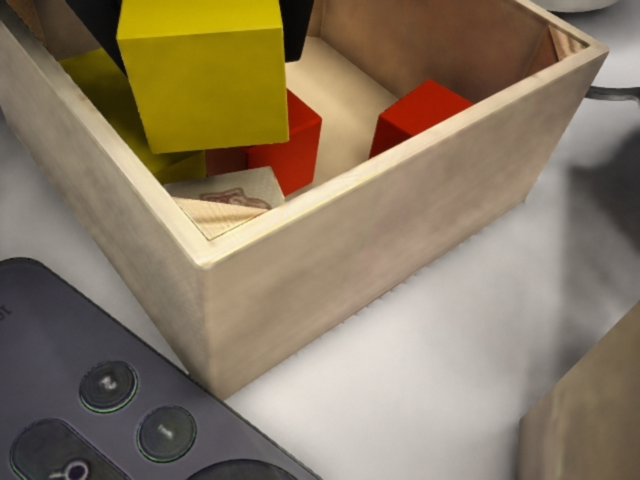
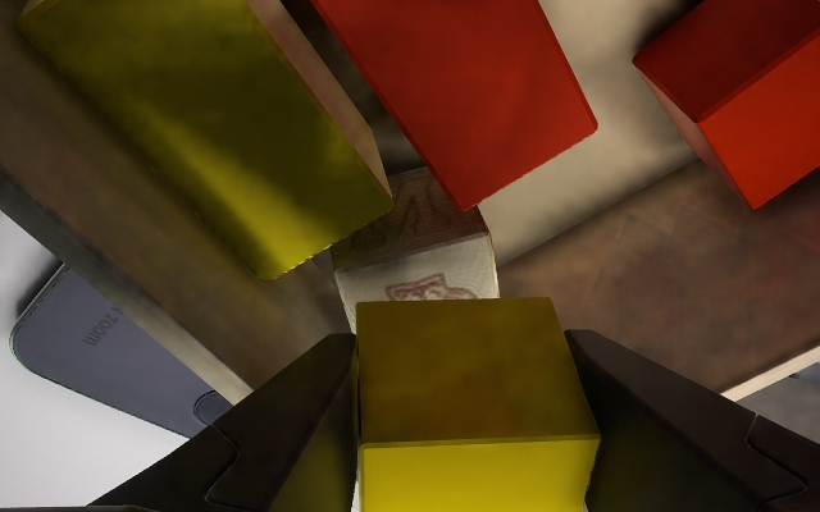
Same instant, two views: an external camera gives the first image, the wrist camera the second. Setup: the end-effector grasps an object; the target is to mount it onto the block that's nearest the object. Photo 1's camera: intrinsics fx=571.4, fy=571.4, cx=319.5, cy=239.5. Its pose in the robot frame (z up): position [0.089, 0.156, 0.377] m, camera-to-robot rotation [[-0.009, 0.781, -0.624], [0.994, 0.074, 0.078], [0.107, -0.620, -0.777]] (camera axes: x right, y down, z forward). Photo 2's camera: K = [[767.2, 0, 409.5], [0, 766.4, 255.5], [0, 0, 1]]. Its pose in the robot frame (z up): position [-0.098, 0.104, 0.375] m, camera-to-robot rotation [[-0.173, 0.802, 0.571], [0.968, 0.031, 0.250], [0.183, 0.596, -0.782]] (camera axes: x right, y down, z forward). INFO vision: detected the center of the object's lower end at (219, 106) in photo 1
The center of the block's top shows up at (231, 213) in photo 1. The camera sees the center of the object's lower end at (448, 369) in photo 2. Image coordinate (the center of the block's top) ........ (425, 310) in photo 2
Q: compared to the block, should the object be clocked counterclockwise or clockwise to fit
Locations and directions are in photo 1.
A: counterclockwise

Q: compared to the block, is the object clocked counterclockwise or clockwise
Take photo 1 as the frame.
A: clockwise

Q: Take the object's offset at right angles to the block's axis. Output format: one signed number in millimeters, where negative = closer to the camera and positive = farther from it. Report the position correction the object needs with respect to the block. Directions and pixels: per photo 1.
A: -9.9

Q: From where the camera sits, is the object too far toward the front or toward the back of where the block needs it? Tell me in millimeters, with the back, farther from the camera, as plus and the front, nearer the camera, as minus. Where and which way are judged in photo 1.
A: +9.9 mm

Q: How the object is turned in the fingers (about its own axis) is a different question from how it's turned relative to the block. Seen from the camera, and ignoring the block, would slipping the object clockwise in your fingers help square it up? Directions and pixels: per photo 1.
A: No

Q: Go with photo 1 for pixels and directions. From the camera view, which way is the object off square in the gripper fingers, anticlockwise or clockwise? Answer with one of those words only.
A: clockwise

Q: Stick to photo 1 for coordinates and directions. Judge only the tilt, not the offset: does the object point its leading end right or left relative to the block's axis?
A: right
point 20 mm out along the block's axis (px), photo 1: (230, 154)
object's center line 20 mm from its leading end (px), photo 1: (205, 25)
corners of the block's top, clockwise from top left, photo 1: (160, 182), (271, 163), (306, 245), (184, 272)
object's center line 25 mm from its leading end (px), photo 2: (471, 502)
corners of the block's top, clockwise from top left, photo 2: (332, 272), (491, 231), (507, 343), (366, 380)
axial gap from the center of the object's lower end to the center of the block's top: 25.5 mm
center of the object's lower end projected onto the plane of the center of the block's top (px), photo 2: (417, 270)
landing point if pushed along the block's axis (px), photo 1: (222, 184)
